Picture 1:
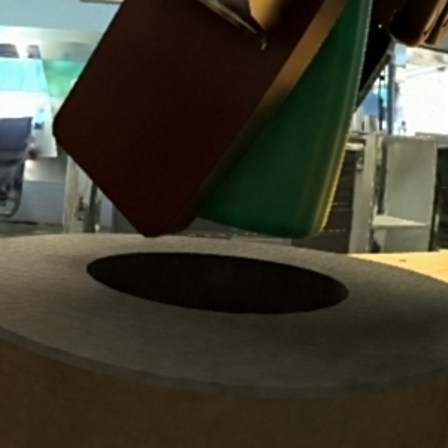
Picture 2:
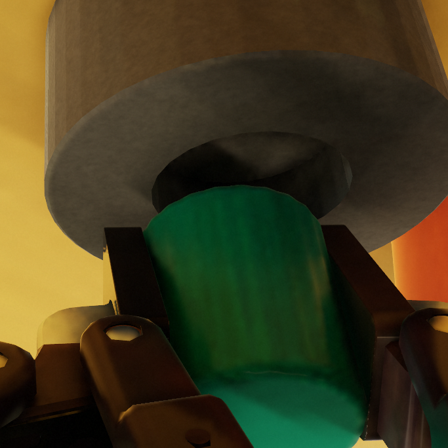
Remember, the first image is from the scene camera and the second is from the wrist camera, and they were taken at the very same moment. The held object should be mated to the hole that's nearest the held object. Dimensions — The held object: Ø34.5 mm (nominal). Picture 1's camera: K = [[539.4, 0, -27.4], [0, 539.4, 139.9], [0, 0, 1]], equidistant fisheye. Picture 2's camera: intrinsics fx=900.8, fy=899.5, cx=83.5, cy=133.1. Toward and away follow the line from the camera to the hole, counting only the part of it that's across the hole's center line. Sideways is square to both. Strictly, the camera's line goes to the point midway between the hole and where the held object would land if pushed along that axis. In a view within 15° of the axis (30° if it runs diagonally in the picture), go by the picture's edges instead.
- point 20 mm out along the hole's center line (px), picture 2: [265, 286]
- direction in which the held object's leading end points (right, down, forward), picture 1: [-0.22, 0.96, 0.15]
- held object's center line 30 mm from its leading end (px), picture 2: [253, 387]
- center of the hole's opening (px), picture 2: [250, 190]
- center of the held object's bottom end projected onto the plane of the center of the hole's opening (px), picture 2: [222, 203]

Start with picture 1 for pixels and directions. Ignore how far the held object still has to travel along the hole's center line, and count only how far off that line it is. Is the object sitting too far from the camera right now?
Yes

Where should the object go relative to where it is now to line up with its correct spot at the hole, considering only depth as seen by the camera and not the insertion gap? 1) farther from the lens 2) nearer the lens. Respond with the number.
2

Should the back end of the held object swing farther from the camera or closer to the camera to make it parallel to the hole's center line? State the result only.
farther

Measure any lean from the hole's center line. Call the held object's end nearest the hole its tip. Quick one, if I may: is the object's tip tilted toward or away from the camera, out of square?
Away

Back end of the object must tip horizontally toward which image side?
Left
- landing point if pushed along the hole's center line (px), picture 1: [204, 266]
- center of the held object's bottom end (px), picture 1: [211, 202]
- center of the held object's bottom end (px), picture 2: [228, 247]
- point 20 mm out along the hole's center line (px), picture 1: [230, 130]
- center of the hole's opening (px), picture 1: [218, 276]
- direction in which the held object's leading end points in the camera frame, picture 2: [-0.01, -0.65, 0.76]
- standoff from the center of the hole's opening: 9.7 mm

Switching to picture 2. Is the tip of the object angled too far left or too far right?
Too far left

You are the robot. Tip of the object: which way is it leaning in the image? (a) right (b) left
b
